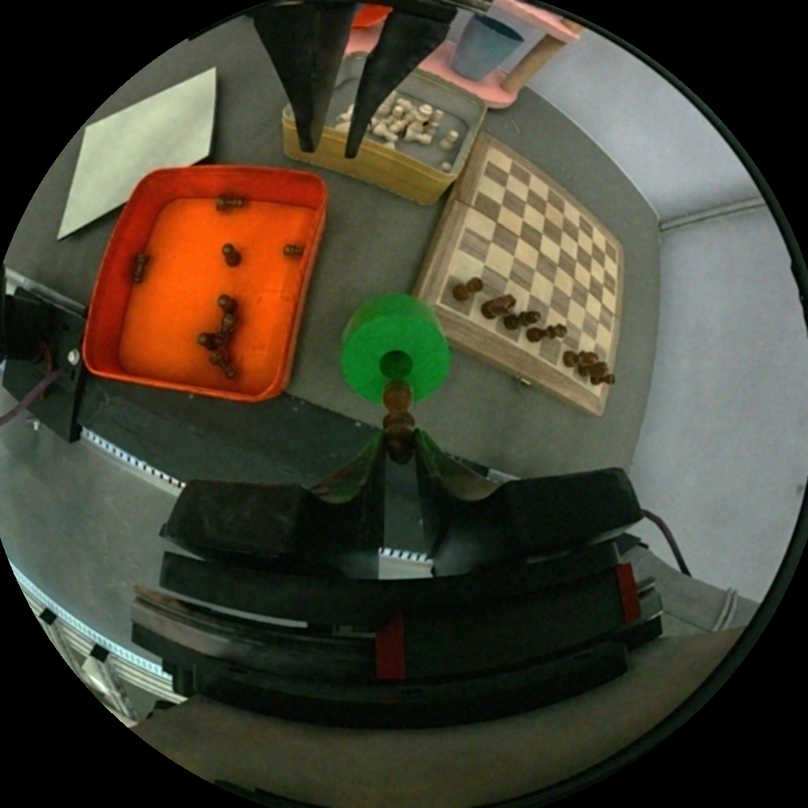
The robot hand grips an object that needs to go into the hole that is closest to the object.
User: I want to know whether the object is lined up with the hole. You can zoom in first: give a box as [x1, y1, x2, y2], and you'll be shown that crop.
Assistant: [270, 270, 460, 460]
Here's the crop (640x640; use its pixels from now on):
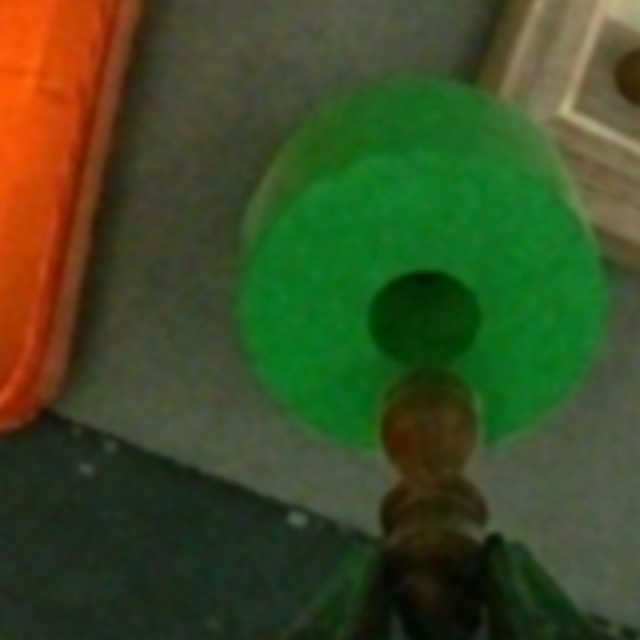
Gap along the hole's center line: 15 mm
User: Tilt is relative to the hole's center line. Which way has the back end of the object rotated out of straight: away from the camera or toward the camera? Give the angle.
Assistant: Toward the camera, 4°
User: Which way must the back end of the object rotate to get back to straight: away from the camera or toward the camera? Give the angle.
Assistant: Away from the camera, 4°
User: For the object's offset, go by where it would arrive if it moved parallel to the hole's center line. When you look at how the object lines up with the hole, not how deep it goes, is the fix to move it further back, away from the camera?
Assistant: No
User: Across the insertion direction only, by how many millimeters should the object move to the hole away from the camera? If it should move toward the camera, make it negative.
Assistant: -9 mm
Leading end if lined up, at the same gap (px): (427, 368)
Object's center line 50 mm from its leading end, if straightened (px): (443, 627)
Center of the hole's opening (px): (424, 320)
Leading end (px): (429, 407)
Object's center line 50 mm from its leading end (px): (438, 610)
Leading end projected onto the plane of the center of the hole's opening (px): (426, 357)
